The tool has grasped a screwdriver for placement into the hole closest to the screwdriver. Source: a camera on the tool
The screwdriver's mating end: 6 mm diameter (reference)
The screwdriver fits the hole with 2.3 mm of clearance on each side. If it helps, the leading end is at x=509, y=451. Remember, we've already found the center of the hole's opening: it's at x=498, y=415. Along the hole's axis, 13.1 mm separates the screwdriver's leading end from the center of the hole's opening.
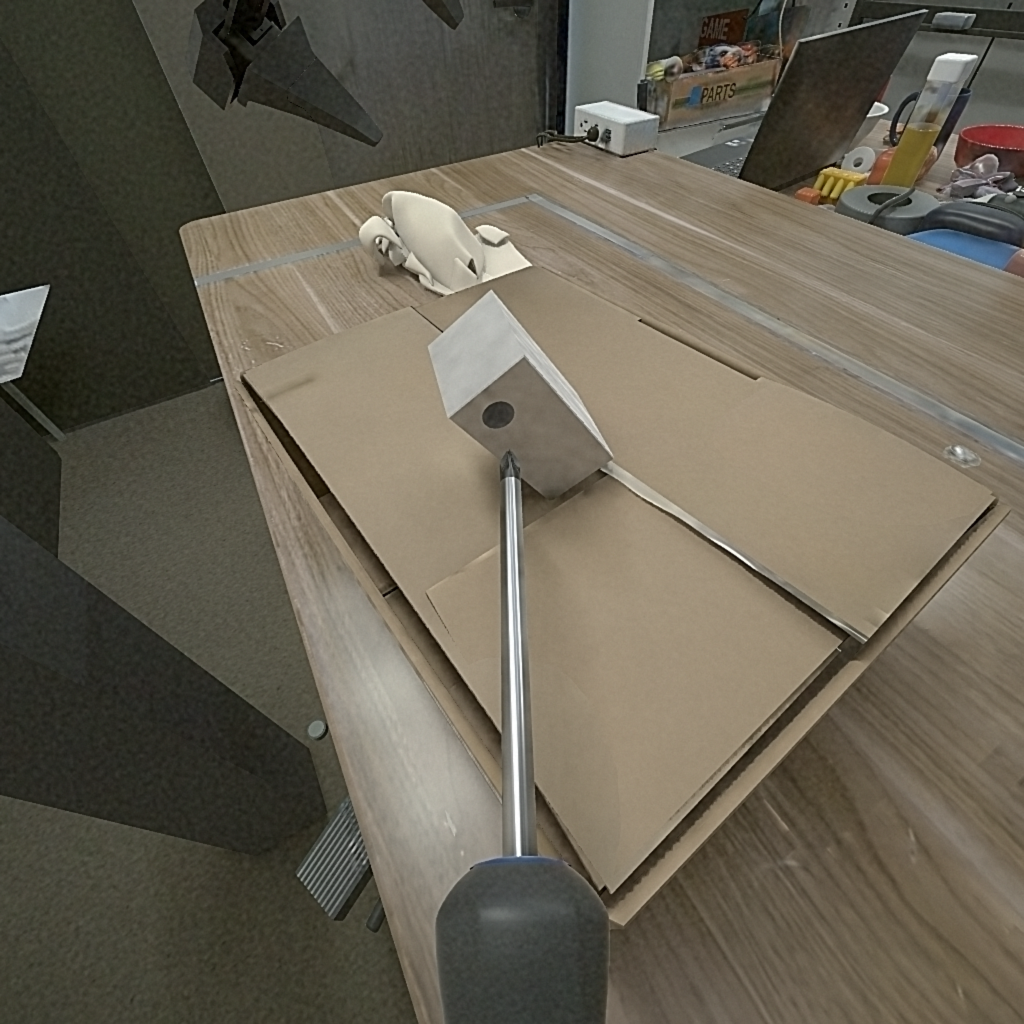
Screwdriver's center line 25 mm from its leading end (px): x=511, y=513
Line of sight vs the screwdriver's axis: 42°
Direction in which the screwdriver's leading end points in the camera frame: [-0.02, -0.75, 0.66]
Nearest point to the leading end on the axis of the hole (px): x=508, y=442
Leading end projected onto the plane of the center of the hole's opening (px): x=499, y=424
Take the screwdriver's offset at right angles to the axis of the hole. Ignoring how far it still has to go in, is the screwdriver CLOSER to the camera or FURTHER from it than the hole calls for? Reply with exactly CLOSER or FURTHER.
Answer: FURTHER
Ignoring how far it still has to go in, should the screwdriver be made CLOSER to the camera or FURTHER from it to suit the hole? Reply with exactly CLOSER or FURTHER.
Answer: CLOSER
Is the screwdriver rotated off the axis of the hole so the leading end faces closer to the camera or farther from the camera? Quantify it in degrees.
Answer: 4° farther
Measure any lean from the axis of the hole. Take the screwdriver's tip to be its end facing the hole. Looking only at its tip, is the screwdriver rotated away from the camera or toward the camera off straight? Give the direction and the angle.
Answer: Away from the camera, 4°
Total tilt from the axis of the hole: 14°
